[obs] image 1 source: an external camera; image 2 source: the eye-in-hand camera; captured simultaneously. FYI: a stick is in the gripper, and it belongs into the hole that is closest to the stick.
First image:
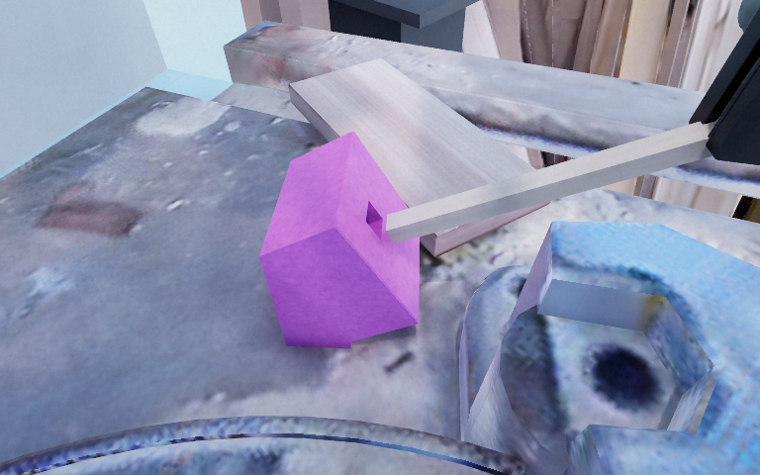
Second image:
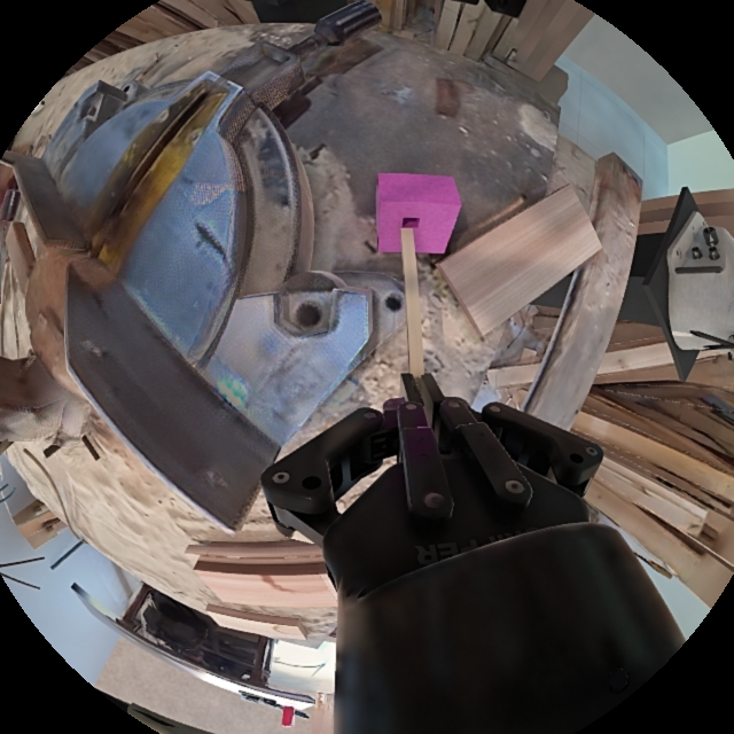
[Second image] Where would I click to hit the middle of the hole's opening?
[410, 222]

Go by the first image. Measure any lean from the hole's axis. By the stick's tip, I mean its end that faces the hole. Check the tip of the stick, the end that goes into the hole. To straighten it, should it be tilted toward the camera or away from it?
Away from it

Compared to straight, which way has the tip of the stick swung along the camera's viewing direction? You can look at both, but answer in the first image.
Toward the camera

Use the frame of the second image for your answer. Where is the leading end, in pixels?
[406, 231]

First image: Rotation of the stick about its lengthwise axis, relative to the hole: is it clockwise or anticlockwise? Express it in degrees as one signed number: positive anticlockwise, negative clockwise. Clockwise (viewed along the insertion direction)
1

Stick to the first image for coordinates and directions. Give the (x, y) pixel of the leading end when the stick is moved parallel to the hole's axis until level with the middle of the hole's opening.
[379, 233]

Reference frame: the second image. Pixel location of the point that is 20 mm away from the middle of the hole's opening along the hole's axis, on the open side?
[413, 245]

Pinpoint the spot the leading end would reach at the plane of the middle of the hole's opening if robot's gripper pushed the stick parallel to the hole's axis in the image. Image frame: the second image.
[405, 226]

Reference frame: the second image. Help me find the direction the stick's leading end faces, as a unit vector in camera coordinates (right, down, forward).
[-0.02, -0.99, 0.14]

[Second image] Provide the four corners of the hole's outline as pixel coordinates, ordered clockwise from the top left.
[403, 217], [420, 218], [417, 227], [401, 227]

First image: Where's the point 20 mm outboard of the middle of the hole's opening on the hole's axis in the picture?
[425, 200]

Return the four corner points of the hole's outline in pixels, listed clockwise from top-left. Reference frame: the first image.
[368, 200], [382, 218], [380, 240], [365, 221]

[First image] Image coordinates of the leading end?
[390, 229]

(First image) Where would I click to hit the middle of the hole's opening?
[374, 220]

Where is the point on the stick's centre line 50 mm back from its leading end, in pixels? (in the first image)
[534, 188]

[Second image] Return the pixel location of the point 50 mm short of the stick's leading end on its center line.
[411, 297]

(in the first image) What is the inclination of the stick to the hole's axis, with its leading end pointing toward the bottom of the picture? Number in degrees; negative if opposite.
-4

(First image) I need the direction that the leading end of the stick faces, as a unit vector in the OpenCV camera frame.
[-0.91, 0.26, 0.33]
